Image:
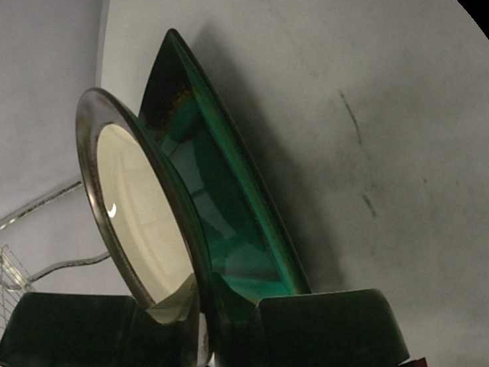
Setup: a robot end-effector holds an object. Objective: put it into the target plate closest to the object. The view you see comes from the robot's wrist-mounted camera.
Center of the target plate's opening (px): [196, 225]
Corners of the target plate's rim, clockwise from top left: [180, 50], [319, 351], [203, 302], [132, 163]
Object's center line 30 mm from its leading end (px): [123, 238]
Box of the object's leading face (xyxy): [120, 135, 212, 303]
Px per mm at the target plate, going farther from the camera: 0.4
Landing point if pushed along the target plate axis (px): [185, 209]
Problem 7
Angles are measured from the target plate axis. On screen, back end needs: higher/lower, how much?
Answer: Lower, 3.3°
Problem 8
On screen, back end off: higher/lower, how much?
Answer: Higher, 3.3°
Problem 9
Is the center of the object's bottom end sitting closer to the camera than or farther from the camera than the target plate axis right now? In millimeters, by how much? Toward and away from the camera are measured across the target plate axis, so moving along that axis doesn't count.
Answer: Unclear from this view: probably between 1 mm closer and 9 mm farther. A closer look or another angle would help.
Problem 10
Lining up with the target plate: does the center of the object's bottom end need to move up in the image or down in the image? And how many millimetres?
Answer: Down, 16 mm
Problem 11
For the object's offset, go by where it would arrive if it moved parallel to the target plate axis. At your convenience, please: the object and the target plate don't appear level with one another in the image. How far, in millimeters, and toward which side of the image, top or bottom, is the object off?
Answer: Toward the top, 16 mm
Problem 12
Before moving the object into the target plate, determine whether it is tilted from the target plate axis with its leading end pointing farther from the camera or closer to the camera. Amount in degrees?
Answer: Farther, 5.9°
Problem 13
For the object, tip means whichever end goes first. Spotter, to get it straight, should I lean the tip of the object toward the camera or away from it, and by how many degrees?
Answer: Toward the camera, 5.9°
